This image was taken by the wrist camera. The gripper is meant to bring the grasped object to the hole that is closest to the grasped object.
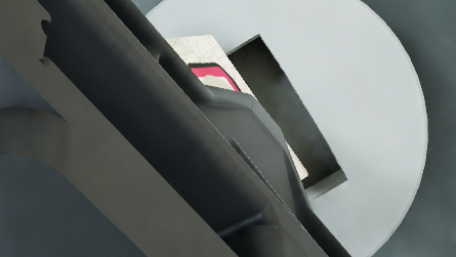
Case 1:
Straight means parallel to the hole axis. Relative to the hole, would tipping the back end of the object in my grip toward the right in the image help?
Yes

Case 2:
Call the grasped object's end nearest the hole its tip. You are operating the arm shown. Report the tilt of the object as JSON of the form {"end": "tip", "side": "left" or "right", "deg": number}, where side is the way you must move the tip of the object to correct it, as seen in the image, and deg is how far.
{"end": "tip", "side": "left", "deg": 16}

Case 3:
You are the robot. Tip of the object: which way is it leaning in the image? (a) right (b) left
a

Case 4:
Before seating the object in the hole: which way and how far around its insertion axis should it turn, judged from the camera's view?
clockwise 5°

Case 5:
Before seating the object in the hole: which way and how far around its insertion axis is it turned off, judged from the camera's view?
counterclockwise 5°

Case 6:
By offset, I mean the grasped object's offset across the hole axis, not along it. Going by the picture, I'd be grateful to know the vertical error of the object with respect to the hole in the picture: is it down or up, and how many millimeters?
Up, 0.7 mm

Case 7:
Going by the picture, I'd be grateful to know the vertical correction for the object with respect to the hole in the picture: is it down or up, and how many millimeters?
Down, 0.7 mm

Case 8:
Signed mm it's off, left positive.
8.1 mm

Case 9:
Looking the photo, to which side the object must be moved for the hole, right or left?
Right
